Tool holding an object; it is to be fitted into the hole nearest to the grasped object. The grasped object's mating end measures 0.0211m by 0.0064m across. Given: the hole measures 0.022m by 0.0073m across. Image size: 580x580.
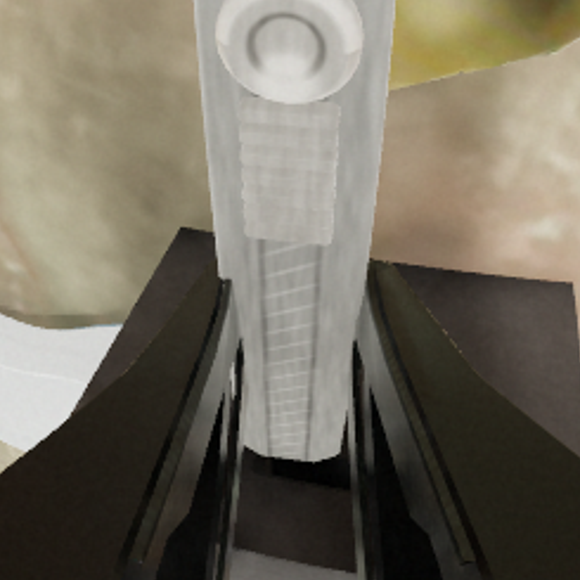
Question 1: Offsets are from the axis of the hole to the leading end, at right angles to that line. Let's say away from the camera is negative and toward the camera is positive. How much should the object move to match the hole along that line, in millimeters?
+3.8 mm
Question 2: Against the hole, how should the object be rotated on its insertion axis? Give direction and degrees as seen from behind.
Clockwise 6°
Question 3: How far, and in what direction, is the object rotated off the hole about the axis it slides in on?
6 degrees counterclockwise
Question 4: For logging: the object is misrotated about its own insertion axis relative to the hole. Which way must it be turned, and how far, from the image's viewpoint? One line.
clockwise 6 degrees
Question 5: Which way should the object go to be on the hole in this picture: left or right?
right
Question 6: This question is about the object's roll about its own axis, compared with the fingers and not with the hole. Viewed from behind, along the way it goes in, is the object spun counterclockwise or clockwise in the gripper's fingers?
clockwise
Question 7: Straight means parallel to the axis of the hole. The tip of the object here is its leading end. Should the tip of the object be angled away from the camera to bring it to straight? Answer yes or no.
no
